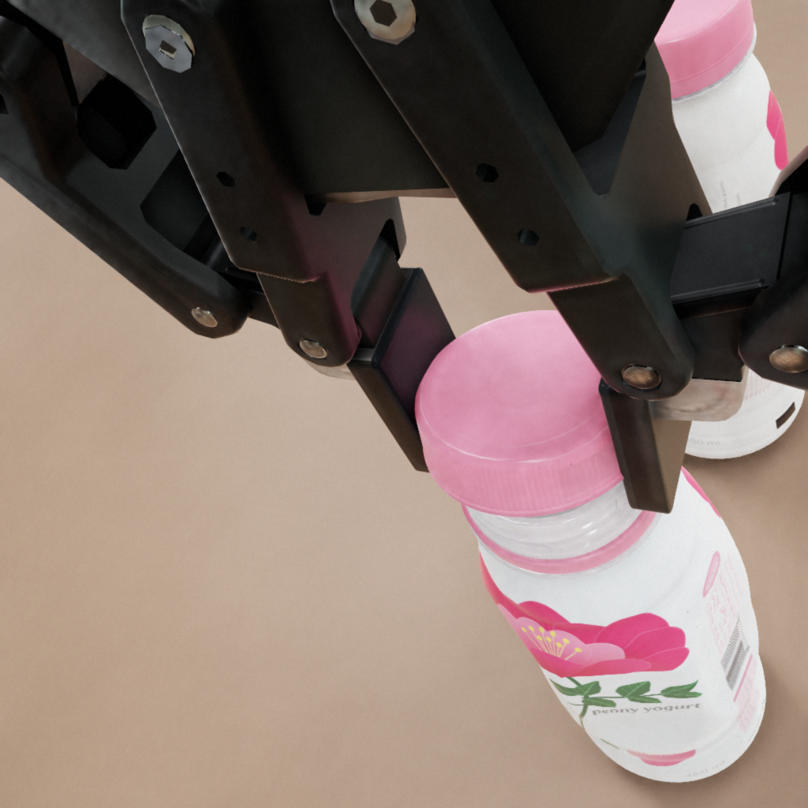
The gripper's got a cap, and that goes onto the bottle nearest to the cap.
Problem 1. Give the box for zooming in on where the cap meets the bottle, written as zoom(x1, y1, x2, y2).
zoom(370, 330, 730, 690)
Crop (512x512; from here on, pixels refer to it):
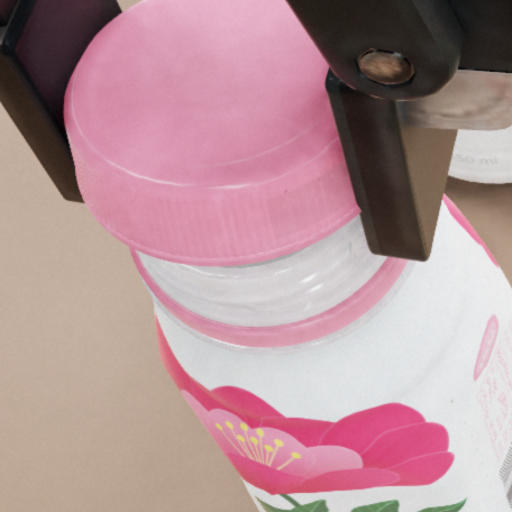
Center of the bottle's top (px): [244, 158]
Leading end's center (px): [233, 138]
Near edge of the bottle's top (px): [300, 268]
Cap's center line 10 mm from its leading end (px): [219, 81]
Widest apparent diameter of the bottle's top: 269 px
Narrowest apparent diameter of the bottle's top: 226 px
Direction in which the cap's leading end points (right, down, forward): [0.27, 0.71, 0.65]
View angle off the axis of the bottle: 31°
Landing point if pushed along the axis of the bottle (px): [243, 158]

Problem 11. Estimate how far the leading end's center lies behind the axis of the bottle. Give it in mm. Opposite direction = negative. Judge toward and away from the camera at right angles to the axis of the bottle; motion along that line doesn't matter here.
+0.1

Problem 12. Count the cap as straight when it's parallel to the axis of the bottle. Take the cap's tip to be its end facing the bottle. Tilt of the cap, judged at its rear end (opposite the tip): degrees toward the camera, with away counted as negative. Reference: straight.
-12°

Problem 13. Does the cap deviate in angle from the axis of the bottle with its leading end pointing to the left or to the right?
Left
